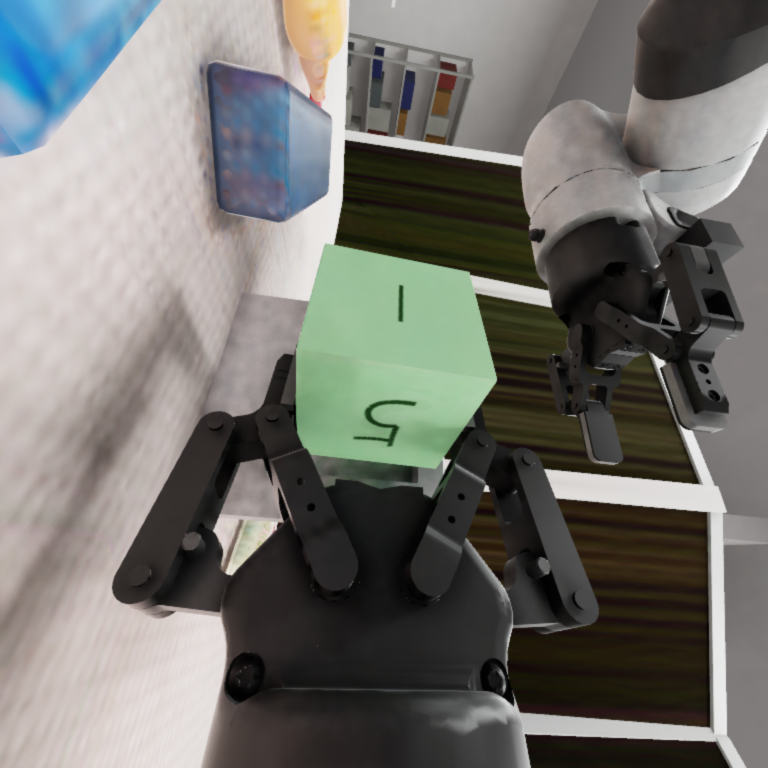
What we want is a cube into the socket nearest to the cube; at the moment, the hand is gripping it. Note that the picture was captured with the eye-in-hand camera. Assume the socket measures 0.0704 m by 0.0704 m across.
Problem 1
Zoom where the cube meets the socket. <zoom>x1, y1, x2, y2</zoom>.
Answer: <zoom>240, 260, 500, 520</zoom>
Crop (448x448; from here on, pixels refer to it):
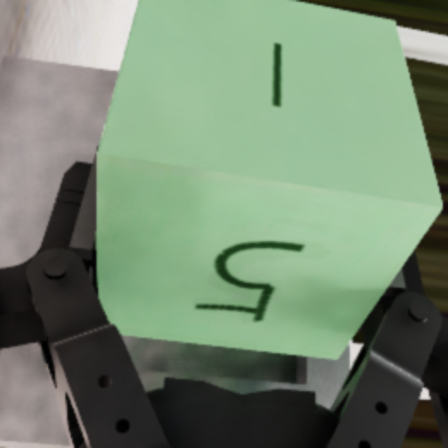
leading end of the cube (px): [225, 249]
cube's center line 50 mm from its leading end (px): [258, 133]
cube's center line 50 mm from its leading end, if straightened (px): [245, 168]
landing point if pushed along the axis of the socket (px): [222, 261]
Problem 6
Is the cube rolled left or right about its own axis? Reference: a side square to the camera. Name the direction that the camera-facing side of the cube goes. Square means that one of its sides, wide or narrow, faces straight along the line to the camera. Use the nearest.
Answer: right
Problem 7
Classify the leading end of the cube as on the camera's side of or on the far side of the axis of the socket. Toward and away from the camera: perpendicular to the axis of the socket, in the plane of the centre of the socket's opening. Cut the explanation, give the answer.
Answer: far side
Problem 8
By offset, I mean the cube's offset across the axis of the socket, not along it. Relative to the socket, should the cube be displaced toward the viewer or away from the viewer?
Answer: Toward the viewer
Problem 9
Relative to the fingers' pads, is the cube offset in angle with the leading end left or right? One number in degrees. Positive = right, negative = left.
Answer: -0.4
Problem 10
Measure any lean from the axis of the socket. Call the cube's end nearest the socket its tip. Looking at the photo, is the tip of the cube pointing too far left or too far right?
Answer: It's pointing too far left.
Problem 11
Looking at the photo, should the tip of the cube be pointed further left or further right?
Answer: It should be pointed further right.
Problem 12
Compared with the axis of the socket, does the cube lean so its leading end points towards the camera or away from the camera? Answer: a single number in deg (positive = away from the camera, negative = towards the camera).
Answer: -13.8
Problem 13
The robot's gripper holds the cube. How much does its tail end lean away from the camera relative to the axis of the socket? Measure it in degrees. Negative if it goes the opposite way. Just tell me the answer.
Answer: 13.8
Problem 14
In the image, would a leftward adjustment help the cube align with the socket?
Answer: Yes
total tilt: 13.9°
